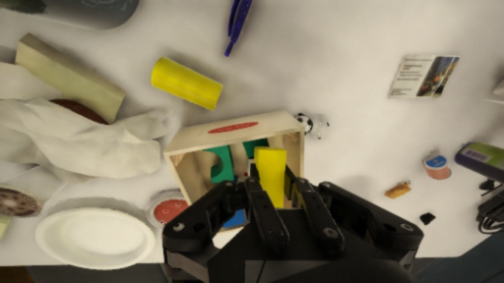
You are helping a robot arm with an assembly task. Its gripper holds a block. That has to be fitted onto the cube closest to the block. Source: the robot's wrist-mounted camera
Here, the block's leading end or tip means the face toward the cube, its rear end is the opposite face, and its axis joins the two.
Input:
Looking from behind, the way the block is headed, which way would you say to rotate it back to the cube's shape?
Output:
Counterclockwise.
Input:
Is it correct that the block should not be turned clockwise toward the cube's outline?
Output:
Yes
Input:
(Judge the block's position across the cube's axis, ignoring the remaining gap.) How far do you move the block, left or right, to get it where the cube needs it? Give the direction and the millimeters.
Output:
5 mm left
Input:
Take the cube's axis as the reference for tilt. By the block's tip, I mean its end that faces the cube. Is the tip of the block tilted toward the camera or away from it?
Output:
away
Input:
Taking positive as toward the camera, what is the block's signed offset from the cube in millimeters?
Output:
+4 mm
